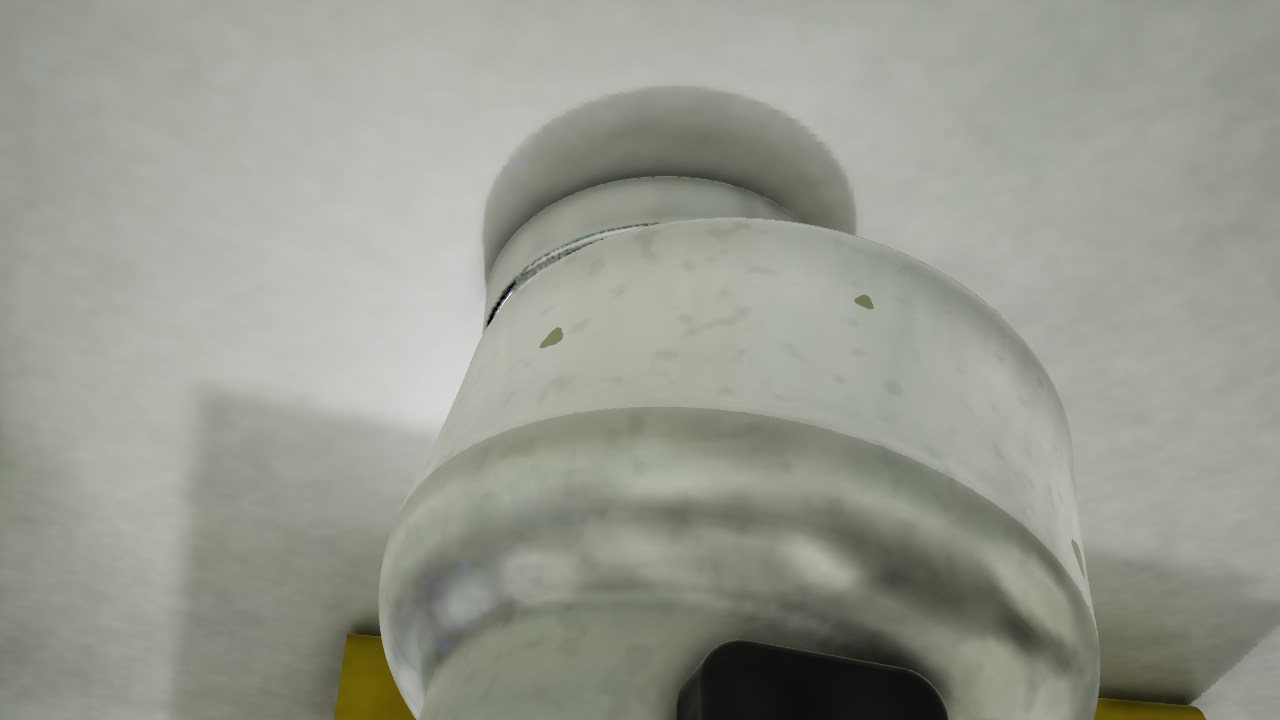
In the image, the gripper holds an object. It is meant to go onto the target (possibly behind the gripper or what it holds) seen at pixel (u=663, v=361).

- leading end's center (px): (758, 440)
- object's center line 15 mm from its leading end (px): (744, 529)
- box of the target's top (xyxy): [482, 230, 842, 465]
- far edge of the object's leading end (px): (755, 604)
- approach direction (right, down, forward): [-0.01, -0.76, 0.65]
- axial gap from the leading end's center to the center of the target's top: 40.9 mm
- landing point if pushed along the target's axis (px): (739, 227)
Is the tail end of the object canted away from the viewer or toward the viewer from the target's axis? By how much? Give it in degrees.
toward, 5.7 deg
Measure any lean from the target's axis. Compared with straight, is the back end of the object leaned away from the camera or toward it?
Toward the camera
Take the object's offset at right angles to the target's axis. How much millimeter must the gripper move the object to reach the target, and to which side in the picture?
13.8 mm to the left
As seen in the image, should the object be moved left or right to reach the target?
Left
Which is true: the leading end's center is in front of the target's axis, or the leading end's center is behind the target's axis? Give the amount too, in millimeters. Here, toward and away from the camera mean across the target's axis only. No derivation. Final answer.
in front, 31.1 mm
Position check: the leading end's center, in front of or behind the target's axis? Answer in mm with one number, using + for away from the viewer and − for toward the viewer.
-31.1
